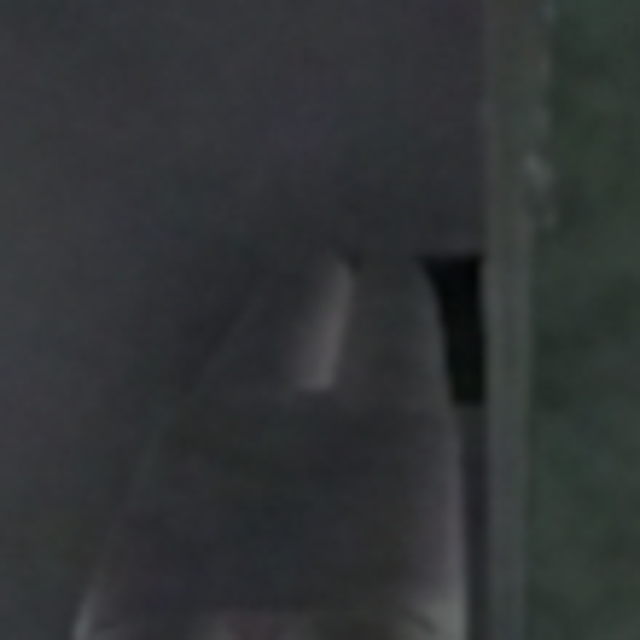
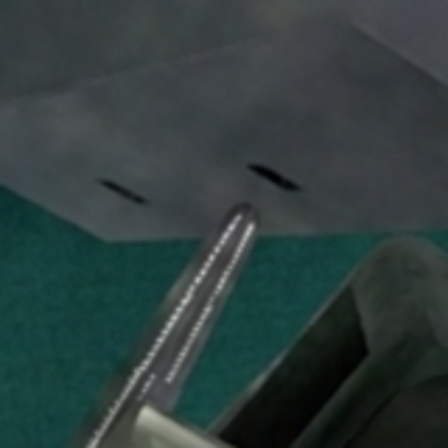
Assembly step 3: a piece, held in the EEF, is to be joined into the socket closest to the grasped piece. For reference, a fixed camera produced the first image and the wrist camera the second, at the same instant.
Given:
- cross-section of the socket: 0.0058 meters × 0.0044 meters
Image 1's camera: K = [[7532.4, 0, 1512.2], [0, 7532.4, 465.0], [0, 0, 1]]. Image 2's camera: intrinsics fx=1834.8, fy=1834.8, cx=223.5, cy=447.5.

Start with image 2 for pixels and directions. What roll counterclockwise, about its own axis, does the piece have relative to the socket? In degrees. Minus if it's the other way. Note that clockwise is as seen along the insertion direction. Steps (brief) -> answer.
Across its leading end, its midline runs from (239, 197) to (264, 213)
Matched to the socket, that would run from (239, 197) to (264, 213)
So it's rolled about 0°
Final answer: 0
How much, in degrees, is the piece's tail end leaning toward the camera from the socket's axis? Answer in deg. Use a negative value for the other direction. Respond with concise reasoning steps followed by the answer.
If it were straight, the piece would be seen about 77° from end-on
It's seen about 85° from end-on
Its tail end leans 85 - 77 = 8° away from the camera, so its leading end points toward the camera
Final answer: -8
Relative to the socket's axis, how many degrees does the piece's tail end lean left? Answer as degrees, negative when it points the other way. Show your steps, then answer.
Leading end at (251, 205)
20 mm back along its center line: (151, 374)
If it were straight, that would be at (173, 384)
The difference has a component of 24.2 px left
At about 9.88 px/mm, that's 24.2 / 9.88 = 2.4 mm
Its tail end leans asin(2.4 / 20) = 7° that way, so its leading end points right
Final answer: 7
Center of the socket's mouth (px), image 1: (423, 344)
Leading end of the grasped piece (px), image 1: (355, 290)
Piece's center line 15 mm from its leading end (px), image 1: (321, 439)
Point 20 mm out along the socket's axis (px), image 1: (436, 389)
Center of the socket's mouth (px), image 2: (273, 177)
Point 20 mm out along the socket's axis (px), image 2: (196, 353)
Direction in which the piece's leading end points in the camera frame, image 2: [0.51, -0.86, -0.03]
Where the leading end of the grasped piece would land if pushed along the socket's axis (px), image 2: (267, 169)
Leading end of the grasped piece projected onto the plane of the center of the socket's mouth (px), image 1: (354, 283)
